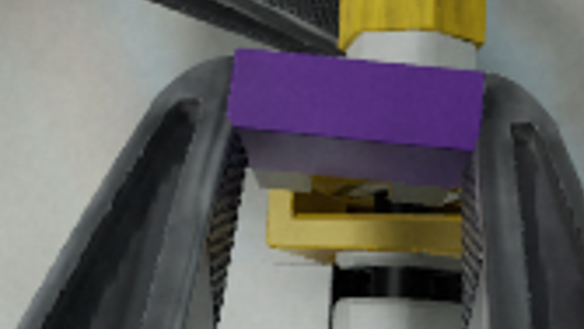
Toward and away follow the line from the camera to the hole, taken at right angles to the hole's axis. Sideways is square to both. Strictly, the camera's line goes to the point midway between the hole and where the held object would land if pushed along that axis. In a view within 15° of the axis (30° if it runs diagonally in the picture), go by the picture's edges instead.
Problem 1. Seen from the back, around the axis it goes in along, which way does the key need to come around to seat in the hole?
Counterclockwise
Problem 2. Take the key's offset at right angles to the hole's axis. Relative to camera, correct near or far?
Near
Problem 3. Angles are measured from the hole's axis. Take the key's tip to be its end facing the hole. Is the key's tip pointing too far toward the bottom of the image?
Yes
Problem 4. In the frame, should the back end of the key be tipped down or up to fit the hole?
down
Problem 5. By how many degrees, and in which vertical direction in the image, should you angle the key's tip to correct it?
10° up
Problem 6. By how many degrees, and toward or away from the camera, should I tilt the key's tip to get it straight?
14 degrees, toward the camera.
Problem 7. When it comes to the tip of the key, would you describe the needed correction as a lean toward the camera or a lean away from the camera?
Toward
